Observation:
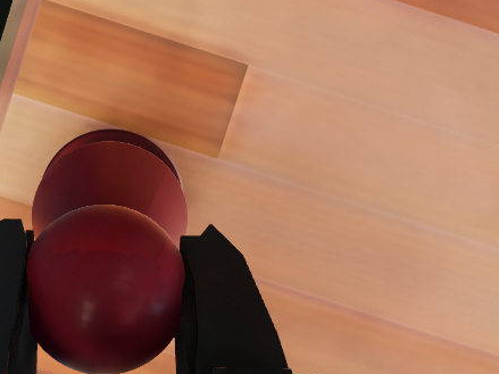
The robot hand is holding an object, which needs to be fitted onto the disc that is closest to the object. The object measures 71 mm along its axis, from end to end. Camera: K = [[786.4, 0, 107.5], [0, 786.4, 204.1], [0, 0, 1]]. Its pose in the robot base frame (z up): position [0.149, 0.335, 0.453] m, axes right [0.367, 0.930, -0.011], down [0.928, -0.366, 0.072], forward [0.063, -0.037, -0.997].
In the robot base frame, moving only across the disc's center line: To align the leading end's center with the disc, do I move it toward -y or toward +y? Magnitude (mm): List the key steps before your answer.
Move to the right ≈ 0.0 mm, along [0.37, 0.93, 0.00]
Move toward the bottom of the picture ≈ -2.6 mm, along [0.93, -0.37, 0.00]
y: 0.0 × 0.93 + -2.6 × -0.37 = 1.0 mm
Answer: 1.0 mm +y

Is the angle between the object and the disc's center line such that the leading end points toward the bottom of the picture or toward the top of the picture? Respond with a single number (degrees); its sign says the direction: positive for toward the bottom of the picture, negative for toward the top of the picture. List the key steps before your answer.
Leading end at (109, 217)
50 mm back along its center line: (105, 281)
If it were straight, that would be at (107, 240)
The difference has a component of 40.5 px toward the bottom of the picture
At about 5.25 px/mm, that's 40.5 / 5.25 = 7.7 mm
Its rear end leans asin(7.7 / 50) = 9° that way, so its leading end points toward the top of the picture
Answer: -9

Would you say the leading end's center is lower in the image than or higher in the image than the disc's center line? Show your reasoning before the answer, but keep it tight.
Leading end at (109, 217), disc at (110, 201)
Gap along the axis ≈ 20.1 mm
Pushed straight on, it lands at (110, 210)
Its miss has a component of 9.5 px toward the bottom of the picture
Scale that way ≈ 3.6 px/mm
Offset = 9.5 / 3.6 = 2.6 mm
Answer: lower

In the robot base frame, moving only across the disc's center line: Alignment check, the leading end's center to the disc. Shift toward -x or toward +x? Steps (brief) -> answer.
Move to the right ≈ 0.0 mm, along [0.37, 0.93, 0.00]
Move toward the bottom of the picture ≈ -2.6 mm, along [0.93, -0.37, 0.00]
x: 0.0 × 0.37 + -2.6 × 0.93 = -2.4 mm
Answer: -x

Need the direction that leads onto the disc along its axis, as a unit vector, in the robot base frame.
[0.00, 0.00, -1.00]

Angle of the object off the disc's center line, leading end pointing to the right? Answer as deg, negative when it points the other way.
0

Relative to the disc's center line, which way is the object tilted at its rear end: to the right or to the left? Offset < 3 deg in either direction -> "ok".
ok

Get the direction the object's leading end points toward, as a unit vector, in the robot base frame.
[-0.14, 0.06, -0.99]

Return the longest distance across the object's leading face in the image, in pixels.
155

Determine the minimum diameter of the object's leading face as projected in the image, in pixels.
149

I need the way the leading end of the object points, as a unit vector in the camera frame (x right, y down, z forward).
[0.02, -0.23, 0.97]

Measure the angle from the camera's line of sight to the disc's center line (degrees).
4

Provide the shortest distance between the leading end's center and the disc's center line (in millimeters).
2.6
